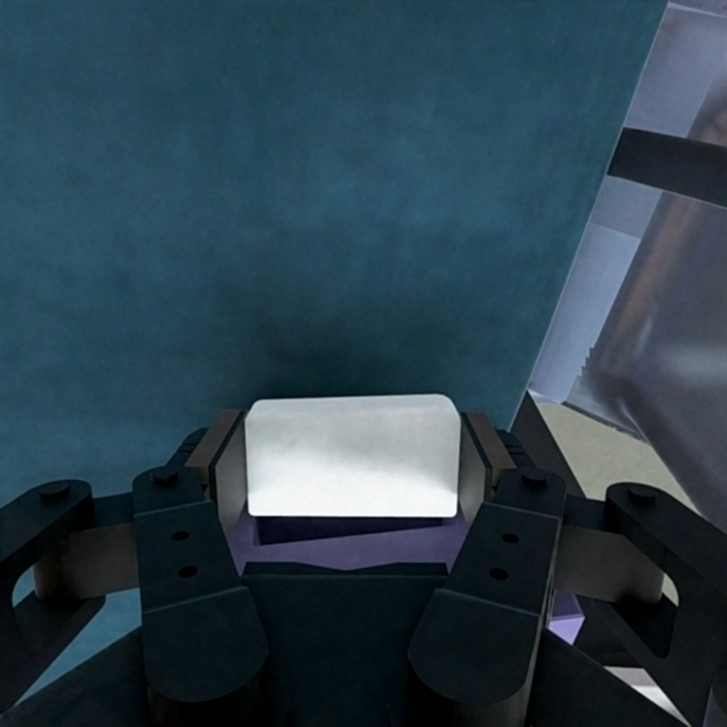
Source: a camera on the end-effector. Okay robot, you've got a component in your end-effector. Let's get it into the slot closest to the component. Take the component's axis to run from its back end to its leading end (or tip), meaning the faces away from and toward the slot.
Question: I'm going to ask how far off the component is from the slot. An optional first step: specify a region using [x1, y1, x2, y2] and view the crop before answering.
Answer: [170, 330, 550, 710]
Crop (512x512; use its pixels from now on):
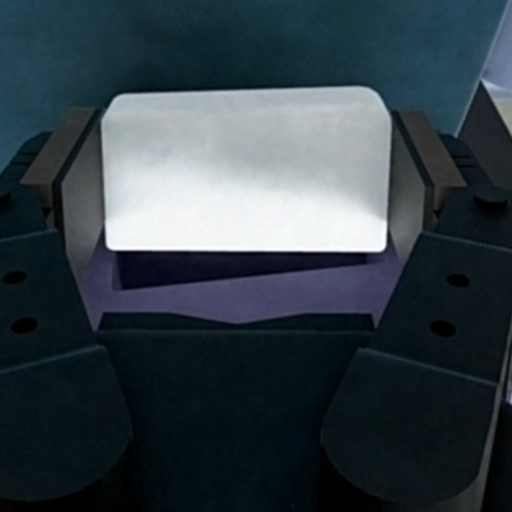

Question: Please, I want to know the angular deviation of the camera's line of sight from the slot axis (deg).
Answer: 37°

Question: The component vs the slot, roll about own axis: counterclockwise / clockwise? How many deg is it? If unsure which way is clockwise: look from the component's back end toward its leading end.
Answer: Clockwise, 7°

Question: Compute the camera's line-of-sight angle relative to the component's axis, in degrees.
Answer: 62°

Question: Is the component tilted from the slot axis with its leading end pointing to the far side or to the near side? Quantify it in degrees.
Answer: Near side, 24°

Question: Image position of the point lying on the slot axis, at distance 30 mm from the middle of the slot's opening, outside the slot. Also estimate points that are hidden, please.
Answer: (246, 151)

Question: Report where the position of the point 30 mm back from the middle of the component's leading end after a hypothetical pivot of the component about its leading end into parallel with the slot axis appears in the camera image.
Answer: (245, 133)

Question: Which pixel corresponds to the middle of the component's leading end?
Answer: (246, 237)

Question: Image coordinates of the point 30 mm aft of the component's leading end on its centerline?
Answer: (246, 99)

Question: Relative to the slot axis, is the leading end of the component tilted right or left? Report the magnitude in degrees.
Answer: Left, 1°

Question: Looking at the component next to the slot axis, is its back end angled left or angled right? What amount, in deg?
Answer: Right, 1°

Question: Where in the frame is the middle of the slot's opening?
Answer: (247, 251)

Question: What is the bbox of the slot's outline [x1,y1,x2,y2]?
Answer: [111, 214, 386, 292]

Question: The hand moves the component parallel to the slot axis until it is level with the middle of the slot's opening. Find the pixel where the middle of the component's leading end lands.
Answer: (246, 253)

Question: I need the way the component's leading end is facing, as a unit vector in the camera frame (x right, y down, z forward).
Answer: [-0.01, 0.97, 0.25]

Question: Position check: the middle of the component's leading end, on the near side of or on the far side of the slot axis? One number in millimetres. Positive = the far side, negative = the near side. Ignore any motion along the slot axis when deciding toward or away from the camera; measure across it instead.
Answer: -0.6

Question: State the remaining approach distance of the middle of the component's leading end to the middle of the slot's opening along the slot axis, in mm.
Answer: 5.3 mm
